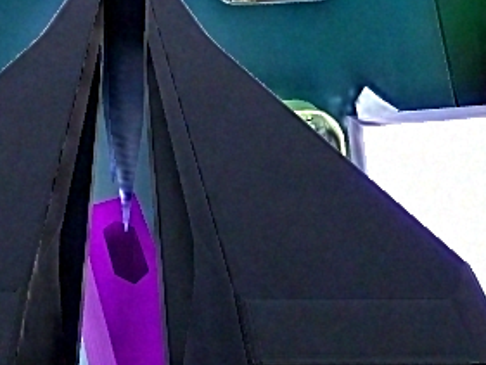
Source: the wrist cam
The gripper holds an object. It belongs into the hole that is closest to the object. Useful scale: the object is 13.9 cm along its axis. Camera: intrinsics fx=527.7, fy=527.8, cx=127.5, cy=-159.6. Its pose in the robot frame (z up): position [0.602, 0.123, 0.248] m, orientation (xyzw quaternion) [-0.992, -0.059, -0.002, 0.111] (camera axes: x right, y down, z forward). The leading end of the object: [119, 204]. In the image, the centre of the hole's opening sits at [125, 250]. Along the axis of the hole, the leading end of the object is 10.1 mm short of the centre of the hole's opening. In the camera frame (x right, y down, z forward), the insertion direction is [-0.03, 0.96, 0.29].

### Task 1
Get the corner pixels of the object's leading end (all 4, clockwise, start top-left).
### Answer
[111, 180], [114, 179], [128, 229], [124, 230]

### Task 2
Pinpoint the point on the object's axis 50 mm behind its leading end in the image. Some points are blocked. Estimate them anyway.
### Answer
[121, 106]

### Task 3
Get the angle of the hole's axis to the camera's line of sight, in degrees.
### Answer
36°

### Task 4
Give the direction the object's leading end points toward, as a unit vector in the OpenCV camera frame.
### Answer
[-0.02, 0.85, 0.53]

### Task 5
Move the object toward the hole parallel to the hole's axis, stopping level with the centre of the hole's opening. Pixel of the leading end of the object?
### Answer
[118, 229]

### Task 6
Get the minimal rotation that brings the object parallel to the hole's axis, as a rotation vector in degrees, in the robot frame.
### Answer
[-15, -1, -1]

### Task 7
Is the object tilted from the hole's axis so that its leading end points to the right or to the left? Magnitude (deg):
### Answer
0°

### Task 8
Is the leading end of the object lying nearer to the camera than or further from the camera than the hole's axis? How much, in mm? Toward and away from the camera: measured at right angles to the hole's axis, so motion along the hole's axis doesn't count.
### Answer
further, 5.9 mm

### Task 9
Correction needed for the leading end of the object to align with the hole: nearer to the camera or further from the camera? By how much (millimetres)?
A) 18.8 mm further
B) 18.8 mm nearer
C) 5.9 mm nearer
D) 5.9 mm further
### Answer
C

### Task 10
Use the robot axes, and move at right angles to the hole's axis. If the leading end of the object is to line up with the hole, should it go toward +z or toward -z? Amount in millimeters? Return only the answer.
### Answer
+z, 5.2 mm

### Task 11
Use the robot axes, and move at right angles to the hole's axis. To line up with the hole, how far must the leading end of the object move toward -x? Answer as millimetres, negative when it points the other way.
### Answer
-2.3

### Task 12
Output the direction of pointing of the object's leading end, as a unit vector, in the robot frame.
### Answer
[0.08, -0.71, -0.70]

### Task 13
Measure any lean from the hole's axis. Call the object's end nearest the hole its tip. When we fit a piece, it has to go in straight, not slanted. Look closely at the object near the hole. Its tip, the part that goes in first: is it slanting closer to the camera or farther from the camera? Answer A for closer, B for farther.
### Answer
B

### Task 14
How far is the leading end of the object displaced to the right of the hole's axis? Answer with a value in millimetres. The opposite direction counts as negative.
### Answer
-2.2

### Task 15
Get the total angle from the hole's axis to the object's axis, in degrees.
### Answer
15°
